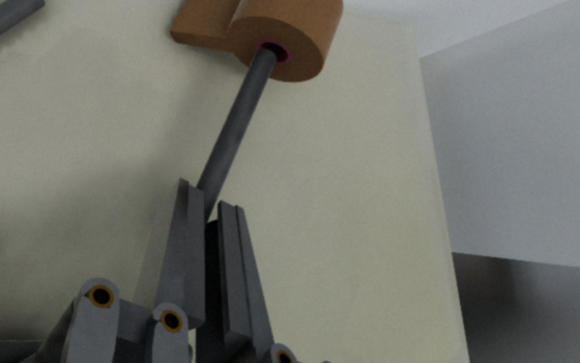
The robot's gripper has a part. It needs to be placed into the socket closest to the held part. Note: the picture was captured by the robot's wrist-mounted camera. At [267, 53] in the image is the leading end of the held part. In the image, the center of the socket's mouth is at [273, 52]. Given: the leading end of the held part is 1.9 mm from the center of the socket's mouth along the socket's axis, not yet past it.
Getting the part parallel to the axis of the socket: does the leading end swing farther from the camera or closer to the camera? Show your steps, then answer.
Leading end at [267, 53]
50 mm back along its center line: [228, 141]
If it were straight, that would be at [229, 140]
The difference has a component of 1.4 px farther from the camera
At about 0.7 px/mm, that's 1.4 / 0.7 = 2.0 mm
Its back end leans asin(2.0 / 50) = 2° that way, so its leading end points closer to the camera
Answer: farther
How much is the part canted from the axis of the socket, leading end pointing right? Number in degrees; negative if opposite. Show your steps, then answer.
Leading end at [267, 53]
50 mm back along its center line: [228, 141]
If it were straight, that would be at [229, 140]
The difference has a component of 0.2 px left
At about 2.16 px/mm, that's 0.2 / 2.16 = 0.1 mm
Its back end leans asin(0.1 / 50) = 0° that way
Answer: 0
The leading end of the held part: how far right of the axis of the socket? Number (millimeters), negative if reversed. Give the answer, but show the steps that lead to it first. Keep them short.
Leading end at [267, 53], socket at [273, 52]
Gap along the axis ≈ 1.9 mm
Pushed straight in, it lands at [268, 50]
Its miss has a component of 5.4 px left
Scale that way ≈ 1.99 px/mm
Offset = 5.4 / 1.99 = 2.7 mm
Answer: -2.7
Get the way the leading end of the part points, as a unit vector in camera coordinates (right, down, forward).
[0.38, -0.88, 0.28]
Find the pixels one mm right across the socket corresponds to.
2.0
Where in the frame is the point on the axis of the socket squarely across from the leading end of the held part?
[272, 55]
